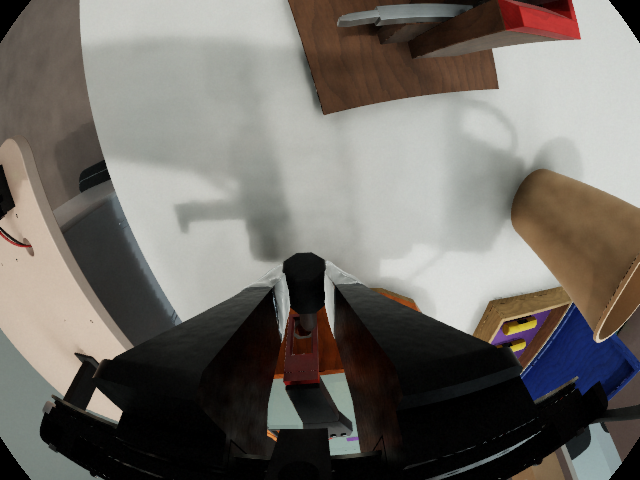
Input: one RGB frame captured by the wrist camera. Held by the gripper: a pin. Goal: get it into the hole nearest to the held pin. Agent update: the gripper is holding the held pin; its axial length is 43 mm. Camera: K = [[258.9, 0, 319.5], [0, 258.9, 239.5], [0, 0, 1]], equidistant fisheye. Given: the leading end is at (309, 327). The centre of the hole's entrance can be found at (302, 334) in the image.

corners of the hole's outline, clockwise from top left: (293, 318), (311, 316), (311, 352), (291, 354)
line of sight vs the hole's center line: 42°
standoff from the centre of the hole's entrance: 4.0 mm
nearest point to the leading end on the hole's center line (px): (300, 329)
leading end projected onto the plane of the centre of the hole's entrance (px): (311, 332)
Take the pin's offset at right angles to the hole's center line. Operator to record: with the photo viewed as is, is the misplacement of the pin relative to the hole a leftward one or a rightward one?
Rightward
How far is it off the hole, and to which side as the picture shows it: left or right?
4.7 mm to the right
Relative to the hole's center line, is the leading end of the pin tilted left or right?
left
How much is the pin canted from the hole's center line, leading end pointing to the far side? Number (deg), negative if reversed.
9
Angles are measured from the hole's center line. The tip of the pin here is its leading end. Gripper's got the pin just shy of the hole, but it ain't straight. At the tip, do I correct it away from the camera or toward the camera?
Toward
